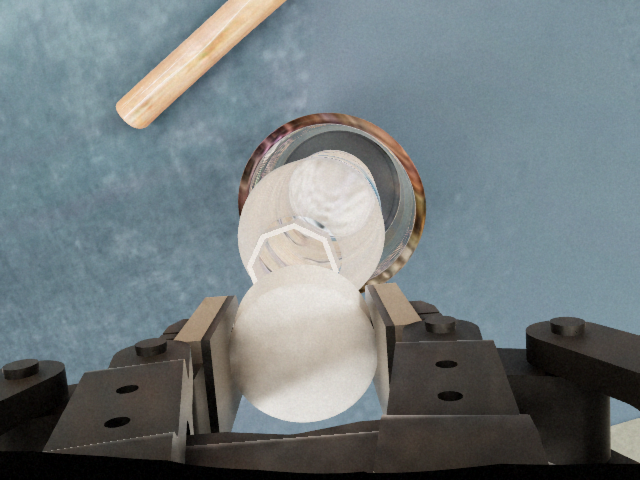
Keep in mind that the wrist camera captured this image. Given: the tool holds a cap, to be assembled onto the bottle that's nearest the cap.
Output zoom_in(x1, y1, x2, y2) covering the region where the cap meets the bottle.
zoom_in(190, 150, 440, 400)
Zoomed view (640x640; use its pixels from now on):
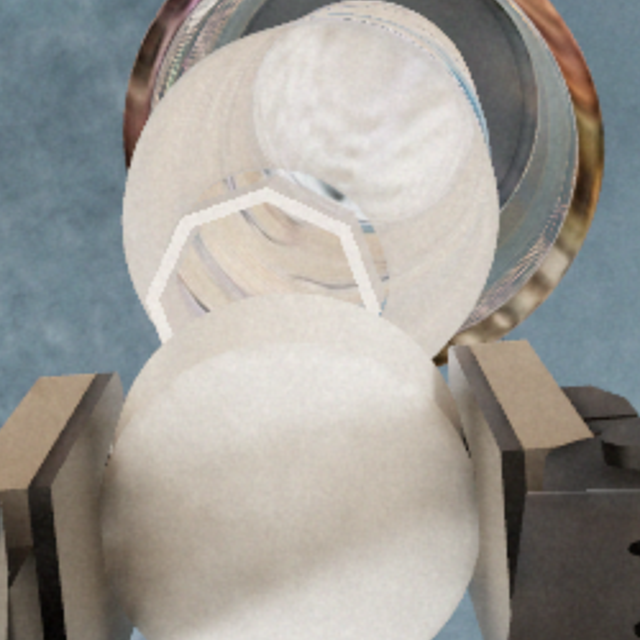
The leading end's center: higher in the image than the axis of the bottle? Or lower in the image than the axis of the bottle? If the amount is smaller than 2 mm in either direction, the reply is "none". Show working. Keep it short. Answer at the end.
Leading end at (290, 461), bottle at (262, 305)
Gap along the axis ≈ 33.0 mm
Pushed straight on, it lands at (319, 369)
Its miss has a component of 63.2 px down in the image
Scale that way ≈ 9.17 px/mm
Offset = 63.2 / 9.17 = 6.9 mm
So: lower
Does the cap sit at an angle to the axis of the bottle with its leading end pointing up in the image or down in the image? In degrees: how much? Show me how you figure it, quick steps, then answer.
Leading end at (290, 461)
10 mm back along its center line: (290, 509)
If it were straight, that would be at (278, 498)
The difference has a component of 11.3 px down in the image
At about 11.91 px/mm, that's 11.3 / 11.91 = 0.9 mm
Its tail end leans asin(0.9 / 10) = 5° that way, so its leading end points up in the image
So: 5 deg up
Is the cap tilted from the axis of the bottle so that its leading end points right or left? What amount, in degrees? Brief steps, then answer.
Leading end at (290, 461)
10 mm back along its center line: (290, 509)
If it were straight, that would be at (278, 498)
The difference has a component of 11.1 px right
At about 12.35 px/mm, that's 11.1 / 12.35 = 0.9 mm
Its tail end leans asin(0.9 / 10) = 5° that way, so its leading end points left
So: 5 deg left
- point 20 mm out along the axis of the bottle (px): (238, 348)
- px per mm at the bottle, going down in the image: 9.2
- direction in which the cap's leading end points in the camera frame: [-0.02, -0.25, 0.97]
